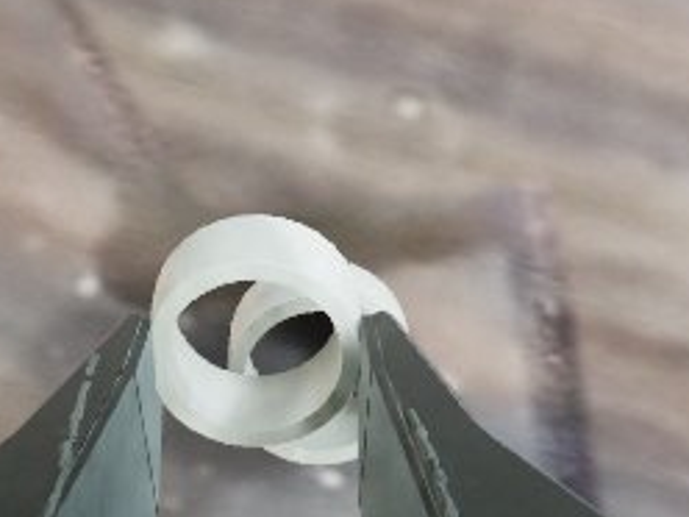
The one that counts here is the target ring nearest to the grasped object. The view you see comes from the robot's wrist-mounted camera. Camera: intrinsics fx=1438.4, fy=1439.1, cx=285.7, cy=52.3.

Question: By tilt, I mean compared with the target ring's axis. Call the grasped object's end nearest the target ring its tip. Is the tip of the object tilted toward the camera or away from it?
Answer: toward
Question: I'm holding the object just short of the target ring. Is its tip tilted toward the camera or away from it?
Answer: Toward the camera.
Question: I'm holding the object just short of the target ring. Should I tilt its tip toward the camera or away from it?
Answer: Away from the camera.
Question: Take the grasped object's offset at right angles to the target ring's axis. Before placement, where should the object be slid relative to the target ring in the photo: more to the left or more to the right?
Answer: It should be slid more to the right.
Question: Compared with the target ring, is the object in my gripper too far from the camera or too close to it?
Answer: It's too close to the camera.
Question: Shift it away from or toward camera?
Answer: Away
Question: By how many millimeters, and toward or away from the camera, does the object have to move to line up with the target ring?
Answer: 13.6 mm away from the camera.
